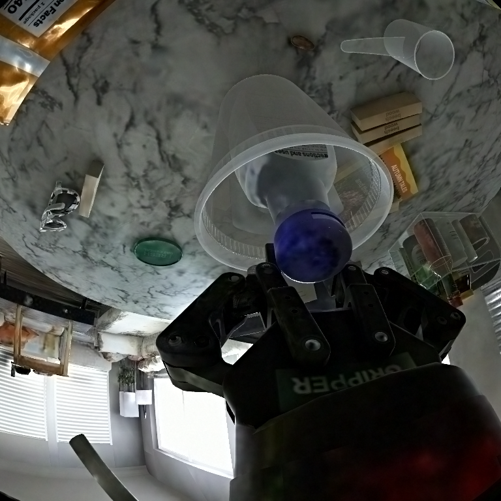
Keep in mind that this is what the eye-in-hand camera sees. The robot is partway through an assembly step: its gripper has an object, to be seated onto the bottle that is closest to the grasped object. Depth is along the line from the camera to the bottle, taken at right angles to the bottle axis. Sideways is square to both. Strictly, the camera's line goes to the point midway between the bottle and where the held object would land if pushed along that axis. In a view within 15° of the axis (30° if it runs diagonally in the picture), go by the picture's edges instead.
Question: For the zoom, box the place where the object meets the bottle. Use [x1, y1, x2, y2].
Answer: [260, 180, 370, 290]
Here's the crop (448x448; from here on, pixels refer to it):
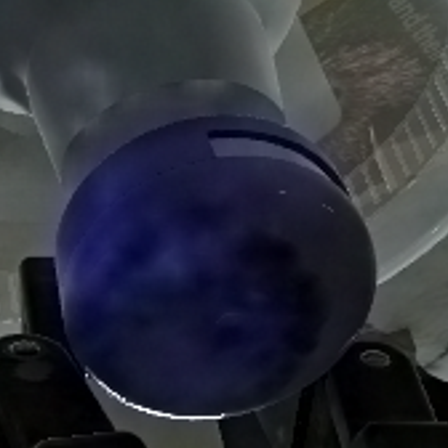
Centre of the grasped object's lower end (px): x=204, y=243
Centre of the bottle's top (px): x=175, y=159
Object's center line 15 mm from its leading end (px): x=229, y=319
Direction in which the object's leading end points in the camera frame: [-0.01, -0.65, 0.76]
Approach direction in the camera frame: [-0.11, -0.85, 0.52]
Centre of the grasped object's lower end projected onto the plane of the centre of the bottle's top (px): x=190, y=195
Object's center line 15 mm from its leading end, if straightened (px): x=232, y=343
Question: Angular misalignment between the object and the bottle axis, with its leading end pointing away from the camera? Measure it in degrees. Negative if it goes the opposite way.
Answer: 19
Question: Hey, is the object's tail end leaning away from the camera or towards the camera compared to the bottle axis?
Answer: Towards
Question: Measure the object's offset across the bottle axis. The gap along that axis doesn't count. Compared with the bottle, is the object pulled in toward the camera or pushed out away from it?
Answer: Pushed out
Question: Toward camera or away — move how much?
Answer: 9.0 mm toward the camera.
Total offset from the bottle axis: 9.0 mm
